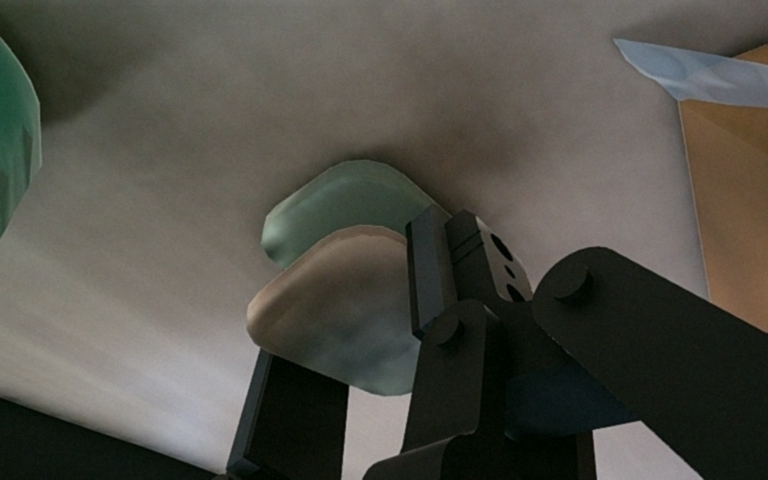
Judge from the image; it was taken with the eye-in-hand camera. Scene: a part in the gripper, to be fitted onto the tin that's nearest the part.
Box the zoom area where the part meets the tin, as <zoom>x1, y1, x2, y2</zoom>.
<zoom>170, 60, 550, 440</zoom>
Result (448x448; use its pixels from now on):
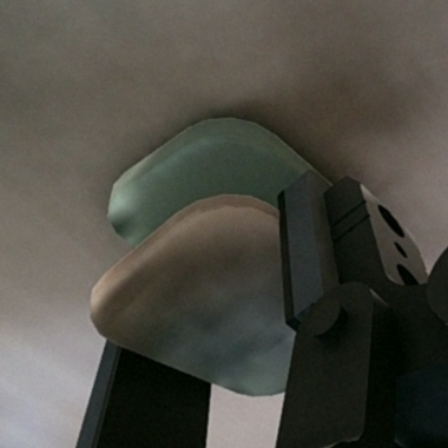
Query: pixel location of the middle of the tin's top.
(251, 244)
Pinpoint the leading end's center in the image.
(247, 301)
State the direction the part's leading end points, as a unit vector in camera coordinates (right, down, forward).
[-0.19, -0.67, 0.72]
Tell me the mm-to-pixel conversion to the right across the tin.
5.0
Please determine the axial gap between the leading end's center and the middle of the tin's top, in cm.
1.3
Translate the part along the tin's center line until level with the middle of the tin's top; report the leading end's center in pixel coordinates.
(251, 247)
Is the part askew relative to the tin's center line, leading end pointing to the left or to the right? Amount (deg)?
14 degrees left
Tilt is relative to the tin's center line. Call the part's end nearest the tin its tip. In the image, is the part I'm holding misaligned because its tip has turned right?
No
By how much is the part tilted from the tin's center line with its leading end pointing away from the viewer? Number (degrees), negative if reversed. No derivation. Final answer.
+6
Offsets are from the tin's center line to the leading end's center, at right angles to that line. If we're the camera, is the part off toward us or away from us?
away from us
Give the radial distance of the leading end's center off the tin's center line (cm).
0.1
